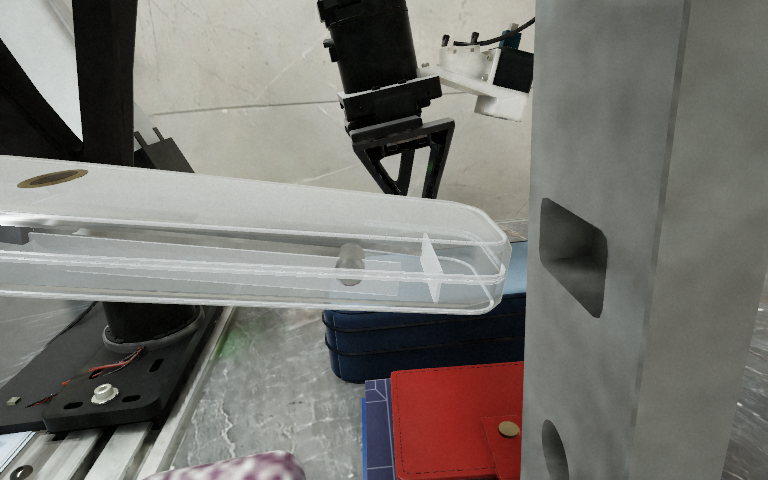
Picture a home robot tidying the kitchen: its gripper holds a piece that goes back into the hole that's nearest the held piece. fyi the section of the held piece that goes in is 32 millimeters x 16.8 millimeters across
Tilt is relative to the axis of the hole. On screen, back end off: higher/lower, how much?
Higher, 9°
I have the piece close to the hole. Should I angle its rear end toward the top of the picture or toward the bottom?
Bottom
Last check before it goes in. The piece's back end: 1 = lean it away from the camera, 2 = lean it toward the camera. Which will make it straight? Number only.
1
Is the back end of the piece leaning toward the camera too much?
Yes
